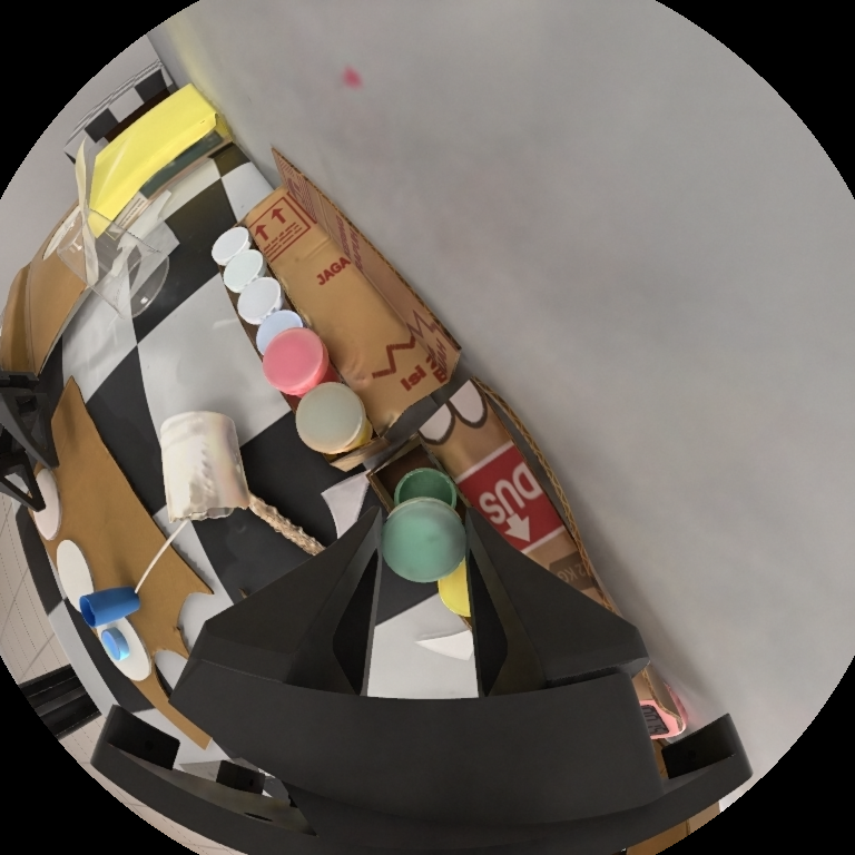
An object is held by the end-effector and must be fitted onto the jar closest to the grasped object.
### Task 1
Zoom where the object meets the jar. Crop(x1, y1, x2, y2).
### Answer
crop(340, 440, 540, 640)
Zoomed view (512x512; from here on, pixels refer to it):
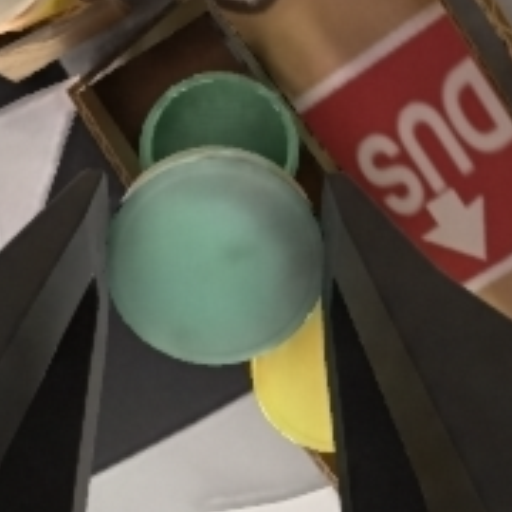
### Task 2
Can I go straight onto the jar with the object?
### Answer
Not yet. Tilt the object's tail end 6 deg toward the top of the picture, pivoting on its leading end. Move the object 14 mm toward the top of the picture. Then slide it straight on.
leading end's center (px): (215, 247)
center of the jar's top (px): (219, 152)
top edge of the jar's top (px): (219, 72)
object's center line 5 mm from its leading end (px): (215, 257)
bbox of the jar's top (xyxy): [139, 72, 298, 230]
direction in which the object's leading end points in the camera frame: [0.00, 0.04, 1.00]
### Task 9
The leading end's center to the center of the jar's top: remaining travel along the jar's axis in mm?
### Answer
Unclear from nearly end-on: roughly 4 to 18 mm. A look from the side would settle it.
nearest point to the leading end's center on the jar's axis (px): (218, 156)
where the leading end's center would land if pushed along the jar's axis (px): (216, 235)
